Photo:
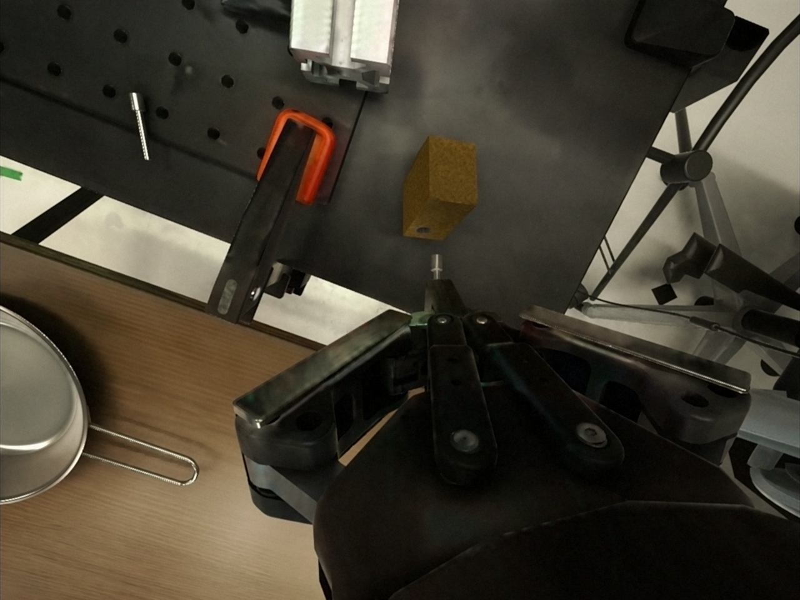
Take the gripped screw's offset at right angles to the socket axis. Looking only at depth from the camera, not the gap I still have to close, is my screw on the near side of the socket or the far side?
It's on the far side.
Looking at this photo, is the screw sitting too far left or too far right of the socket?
It's sitting too far right.
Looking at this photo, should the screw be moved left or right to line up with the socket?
It should be moved left.
